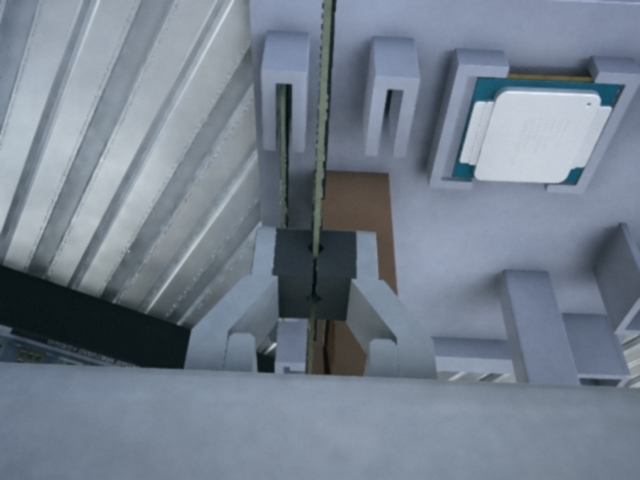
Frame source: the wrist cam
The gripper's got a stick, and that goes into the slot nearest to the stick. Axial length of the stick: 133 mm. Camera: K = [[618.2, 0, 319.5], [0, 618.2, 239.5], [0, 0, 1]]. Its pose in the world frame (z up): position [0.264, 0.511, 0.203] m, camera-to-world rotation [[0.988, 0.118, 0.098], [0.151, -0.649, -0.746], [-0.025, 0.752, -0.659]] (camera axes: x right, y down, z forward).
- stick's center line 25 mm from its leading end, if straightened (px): (312, 300)
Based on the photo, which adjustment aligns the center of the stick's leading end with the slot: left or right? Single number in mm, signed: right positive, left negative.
+6.0
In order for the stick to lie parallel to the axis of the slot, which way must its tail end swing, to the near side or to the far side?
near side
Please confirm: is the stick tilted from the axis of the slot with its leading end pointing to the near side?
yes
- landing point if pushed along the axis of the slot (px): (310, 348)
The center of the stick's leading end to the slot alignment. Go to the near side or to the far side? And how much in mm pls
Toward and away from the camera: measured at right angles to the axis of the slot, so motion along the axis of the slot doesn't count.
3.9 mm to the far side
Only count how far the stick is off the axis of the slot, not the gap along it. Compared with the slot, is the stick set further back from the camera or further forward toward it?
Further forward
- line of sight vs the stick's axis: 33°
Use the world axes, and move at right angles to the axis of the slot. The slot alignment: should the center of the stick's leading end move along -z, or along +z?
-z
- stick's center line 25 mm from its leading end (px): (312, 298)
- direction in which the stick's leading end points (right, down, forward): [-0.04, 0.68, 0.73]
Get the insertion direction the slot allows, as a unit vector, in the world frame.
[0.11, -0.99, 0.00]
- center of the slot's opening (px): (328, 339)
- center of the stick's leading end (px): (310, 345)
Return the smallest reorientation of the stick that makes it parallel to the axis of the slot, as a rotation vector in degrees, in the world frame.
[2, 0, 0]
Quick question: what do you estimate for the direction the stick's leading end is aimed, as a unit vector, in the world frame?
[0.11, -0.99, 0.03]
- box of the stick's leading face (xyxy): [306, 307, 313, 386]
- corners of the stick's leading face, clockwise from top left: (310, 307), (313, 307), (310, 386), (306, 386)
